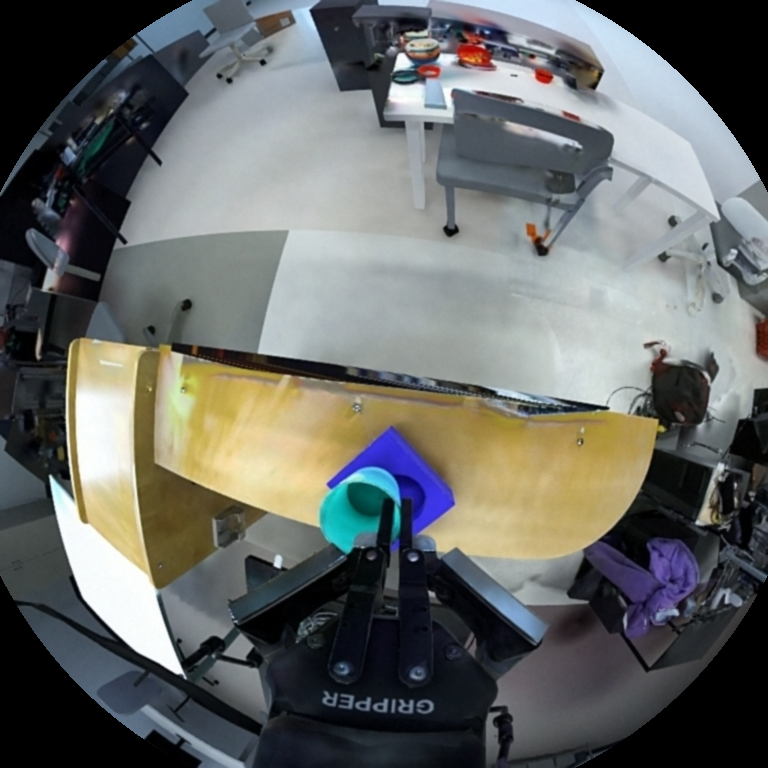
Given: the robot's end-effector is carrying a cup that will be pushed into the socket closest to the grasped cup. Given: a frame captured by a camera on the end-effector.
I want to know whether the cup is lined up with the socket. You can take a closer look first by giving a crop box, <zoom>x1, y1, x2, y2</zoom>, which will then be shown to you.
<zoom>300, 420, 450, 570</zoom>
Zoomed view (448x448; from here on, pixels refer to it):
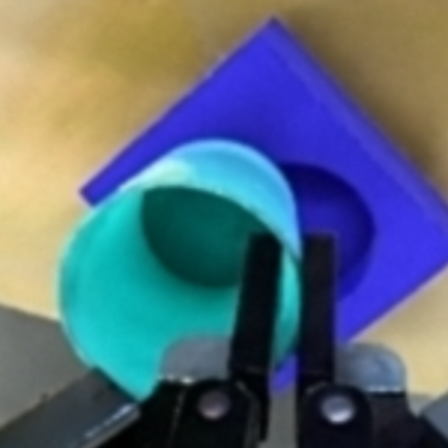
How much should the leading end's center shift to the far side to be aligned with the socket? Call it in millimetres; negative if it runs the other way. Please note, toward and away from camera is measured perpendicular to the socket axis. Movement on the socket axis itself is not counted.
5
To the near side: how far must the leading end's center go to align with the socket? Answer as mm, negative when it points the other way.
-5
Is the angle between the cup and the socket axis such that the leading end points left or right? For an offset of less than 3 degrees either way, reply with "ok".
ok
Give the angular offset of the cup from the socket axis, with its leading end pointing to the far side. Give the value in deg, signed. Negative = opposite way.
7
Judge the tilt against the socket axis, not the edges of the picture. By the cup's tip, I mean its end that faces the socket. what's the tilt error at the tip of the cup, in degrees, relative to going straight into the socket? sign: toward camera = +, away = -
-7°
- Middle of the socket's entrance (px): [292, 240]
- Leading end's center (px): [216, 215]
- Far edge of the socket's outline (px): [264, 307]
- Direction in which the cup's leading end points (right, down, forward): [0.10, 0.12, 0.99]
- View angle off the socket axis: 23 degrees
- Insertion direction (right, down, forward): [0.15, 0.01, 0.99]
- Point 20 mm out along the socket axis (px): [284, 268]
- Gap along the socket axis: 16 mm
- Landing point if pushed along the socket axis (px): [226, 196]
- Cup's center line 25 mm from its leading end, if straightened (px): [196, 251]
